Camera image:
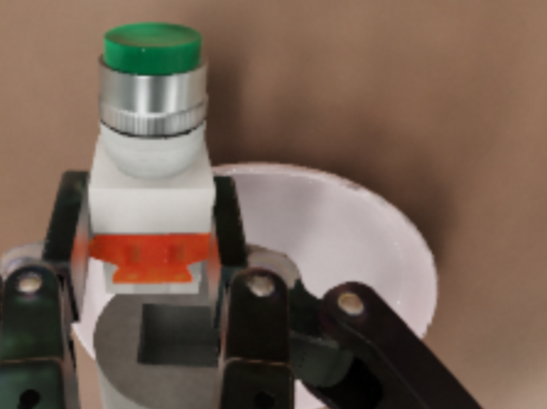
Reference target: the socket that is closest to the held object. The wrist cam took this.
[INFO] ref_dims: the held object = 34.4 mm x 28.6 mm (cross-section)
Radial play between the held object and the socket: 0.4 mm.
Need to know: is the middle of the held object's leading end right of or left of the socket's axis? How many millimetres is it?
Left, 13 mm

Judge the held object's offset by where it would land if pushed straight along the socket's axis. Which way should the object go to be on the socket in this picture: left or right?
right

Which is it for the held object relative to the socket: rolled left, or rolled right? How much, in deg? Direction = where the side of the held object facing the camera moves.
Right, 5°

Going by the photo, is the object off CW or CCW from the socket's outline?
It's off 5° CCW.
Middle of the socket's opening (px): [186, 334]
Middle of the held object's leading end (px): [151, 282]
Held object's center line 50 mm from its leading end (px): [152, 151]
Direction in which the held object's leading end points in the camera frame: [-0.01, 0.83, 0.56]
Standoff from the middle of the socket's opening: 29 mm
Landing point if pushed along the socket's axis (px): [151, 335]
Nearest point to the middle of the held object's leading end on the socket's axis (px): [191, 281]
